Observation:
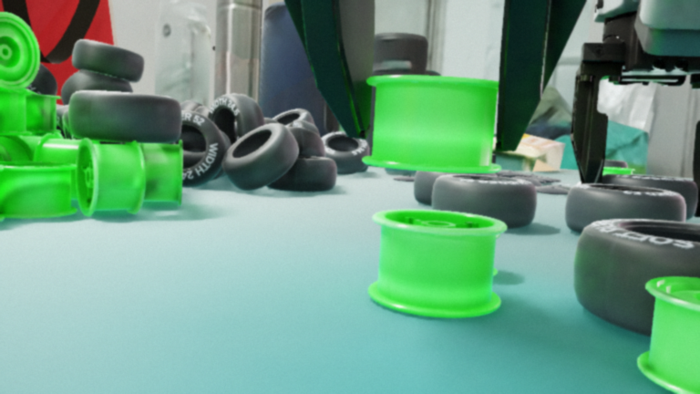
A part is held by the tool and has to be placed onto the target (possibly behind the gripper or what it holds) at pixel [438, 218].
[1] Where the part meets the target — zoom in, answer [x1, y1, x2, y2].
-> [280, 0, 550, 270]
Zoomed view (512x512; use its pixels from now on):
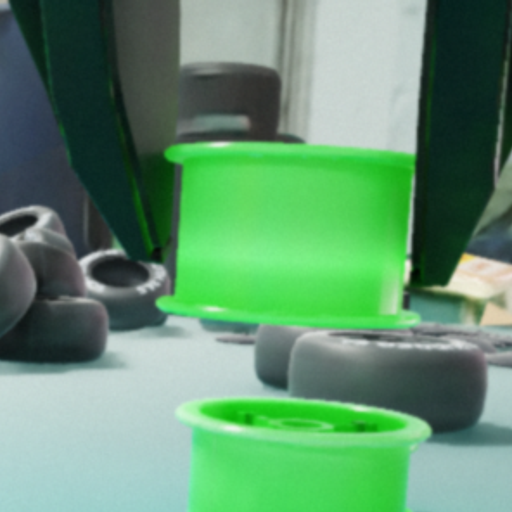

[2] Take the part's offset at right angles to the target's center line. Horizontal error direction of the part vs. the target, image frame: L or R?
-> L

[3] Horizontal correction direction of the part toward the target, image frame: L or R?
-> R

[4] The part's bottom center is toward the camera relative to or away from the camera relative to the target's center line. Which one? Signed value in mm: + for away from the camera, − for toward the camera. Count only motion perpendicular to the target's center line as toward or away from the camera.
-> -4

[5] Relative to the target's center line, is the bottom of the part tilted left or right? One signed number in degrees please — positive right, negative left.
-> 0

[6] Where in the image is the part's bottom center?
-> (285,315)

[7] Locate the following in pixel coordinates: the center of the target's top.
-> (301,414)

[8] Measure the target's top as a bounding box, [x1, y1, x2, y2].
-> [176, 396, 431, 436]

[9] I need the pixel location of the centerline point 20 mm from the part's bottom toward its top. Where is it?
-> (297,159)

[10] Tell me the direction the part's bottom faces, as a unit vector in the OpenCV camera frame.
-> [-0.05, 0.99, 0.13]

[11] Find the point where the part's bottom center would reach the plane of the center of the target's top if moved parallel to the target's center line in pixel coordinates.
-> (279,417)
